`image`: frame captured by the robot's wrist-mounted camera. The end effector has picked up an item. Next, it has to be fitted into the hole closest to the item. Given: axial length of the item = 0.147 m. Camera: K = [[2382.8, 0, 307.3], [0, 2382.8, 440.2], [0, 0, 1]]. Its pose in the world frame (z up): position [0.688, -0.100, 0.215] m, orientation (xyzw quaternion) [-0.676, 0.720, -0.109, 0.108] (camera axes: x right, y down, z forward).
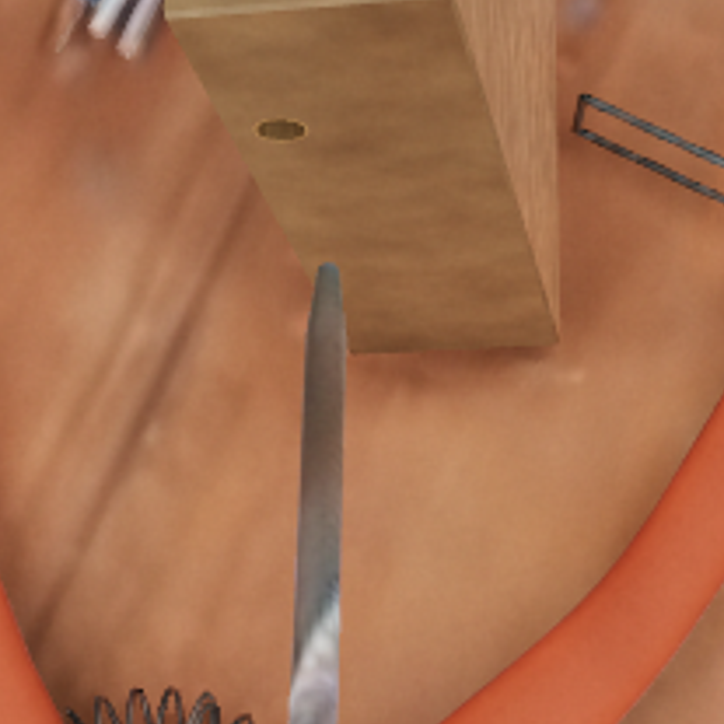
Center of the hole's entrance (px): (281, 130)
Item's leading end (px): (328, 270)
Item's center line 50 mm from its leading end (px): (319, 649)
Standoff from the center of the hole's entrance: 15 mm
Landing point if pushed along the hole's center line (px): (330, 143)

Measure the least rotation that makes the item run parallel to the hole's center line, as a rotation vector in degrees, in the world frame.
[-2, -24, 0]

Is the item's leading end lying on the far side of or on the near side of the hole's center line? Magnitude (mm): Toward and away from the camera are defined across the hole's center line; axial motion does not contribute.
Far side, 3 mm

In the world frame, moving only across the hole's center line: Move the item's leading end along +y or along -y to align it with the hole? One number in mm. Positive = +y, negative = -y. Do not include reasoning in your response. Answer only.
+5

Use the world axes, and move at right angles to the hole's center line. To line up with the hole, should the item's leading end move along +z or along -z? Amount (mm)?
+z, 3 mm

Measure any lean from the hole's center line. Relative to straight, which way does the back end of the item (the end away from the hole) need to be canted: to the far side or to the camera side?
Far side

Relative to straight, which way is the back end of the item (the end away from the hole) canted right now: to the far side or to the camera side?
Camera side

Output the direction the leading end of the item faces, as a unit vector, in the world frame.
[0.91, -0.08, -0.40]
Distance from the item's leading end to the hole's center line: 6 mm
